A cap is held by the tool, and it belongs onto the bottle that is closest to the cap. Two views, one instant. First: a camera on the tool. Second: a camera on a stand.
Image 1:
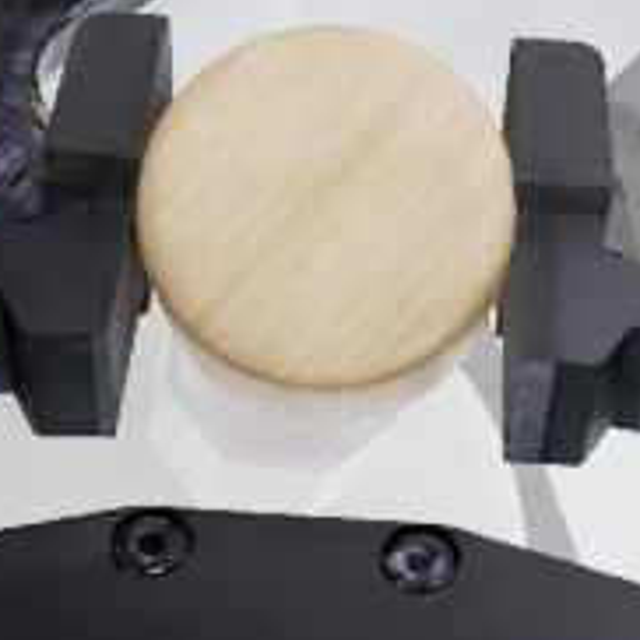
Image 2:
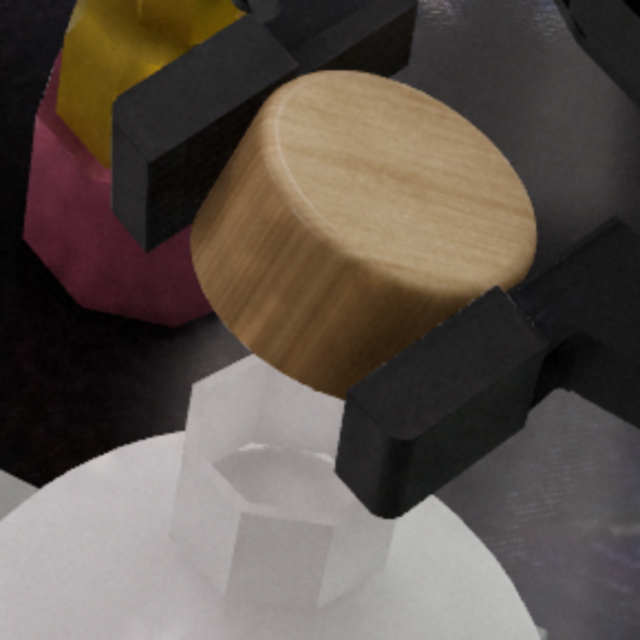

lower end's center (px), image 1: (328, 252)
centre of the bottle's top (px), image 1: (287, 355)
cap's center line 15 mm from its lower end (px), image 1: (326, 201)
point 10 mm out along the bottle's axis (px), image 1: (305, 308)
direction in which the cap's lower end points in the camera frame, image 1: [-0.03, 0.36, 0.93]
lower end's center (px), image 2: (328, 290)
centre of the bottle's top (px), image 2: (297, 435)
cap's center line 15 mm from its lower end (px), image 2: (396, 186)
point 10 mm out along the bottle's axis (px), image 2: (311, 369)
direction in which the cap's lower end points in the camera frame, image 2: [-0.46, 0.68, 0.58]
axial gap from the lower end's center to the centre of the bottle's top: 2.12 cm
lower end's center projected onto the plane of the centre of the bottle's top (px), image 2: (299, 433)
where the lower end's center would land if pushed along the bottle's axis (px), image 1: (288, 358)

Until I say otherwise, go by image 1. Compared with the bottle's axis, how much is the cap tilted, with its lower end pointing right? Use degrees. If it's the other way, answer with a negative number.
5.9

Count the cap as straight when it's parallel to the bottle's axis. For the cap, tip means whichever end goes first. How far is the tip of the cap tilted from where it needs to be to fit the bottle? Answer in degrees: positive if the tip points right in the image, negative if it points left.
+5.9°

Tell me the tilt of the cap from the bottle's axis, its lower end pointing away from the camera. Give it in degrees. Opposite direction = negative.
16.7

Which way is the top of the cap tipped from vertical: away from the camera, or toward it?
toward

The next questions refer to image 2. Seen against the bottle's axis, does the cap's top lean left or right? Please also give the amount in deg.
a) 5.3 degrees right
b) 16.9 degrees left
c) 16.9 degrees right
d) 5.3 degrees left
c

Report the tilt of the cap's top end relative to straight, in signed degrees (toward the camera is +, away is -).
-5.0°

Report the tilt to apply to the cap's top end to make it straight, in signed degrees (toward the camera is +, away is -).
+5.0°
